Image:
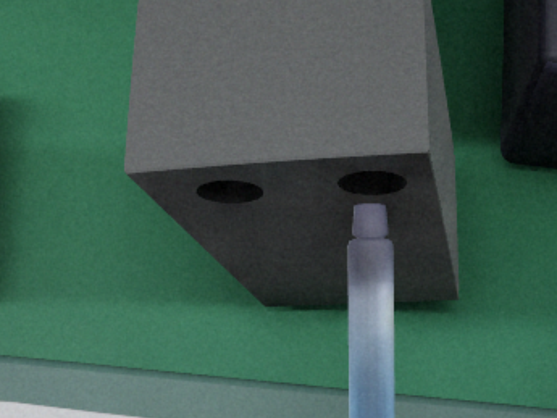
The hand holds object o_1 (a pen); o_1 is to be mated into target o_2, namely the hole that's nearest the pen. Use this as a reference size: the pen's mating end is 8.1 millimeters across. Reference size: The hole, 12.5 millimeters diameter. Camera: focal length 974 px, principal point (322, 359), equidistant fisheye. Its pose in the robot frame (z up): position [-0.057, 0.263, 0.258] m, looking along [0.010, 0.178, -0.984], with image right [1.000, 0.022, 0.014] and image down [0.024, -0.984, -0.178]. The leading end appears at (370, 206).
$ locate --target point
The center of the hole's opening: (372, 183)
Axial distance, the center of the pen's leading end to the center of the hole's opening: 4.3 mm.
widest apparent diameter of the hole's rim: 69 px
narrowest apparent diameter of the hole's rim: 24 px
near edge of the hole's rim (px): (372, 170)
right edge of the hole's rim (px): (407, 183)
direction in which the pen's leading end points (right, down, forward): [-0.01, -1.00, 0.00]
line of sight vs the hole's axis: 69°
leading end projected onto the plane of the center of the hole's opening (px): (369, 183)
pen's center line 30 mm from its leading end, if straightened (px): (371, 373)
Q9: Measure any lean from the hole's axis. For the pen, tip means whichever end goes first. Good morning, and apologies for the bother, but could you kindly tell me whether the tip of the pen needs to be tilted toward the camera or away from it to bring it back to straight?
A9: Away
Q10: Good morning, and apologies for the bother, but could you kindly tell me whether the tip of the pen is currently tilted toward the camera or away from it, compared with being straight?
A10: Toward
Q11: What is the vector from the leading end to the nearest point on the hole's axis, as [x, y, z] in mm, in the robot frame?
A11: [0.5, 0.0, 0.0]
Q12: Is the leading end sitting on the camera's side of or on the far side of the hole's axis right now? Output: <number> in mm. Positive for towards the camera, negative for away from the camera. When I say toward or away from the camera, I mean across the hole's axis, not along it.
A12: 0.0
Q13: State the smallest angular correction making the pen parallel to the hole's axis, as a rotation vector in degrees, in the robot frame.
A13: [-10, 0, -1]
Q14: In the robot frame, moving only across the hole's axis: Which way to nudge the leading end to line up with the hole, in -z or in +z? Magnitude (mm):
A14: 0.0 mm
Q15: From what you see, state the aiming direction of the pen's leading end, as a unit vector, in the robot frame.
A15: [-0.03, 0.98, 0.18]
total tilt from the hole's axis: 10°
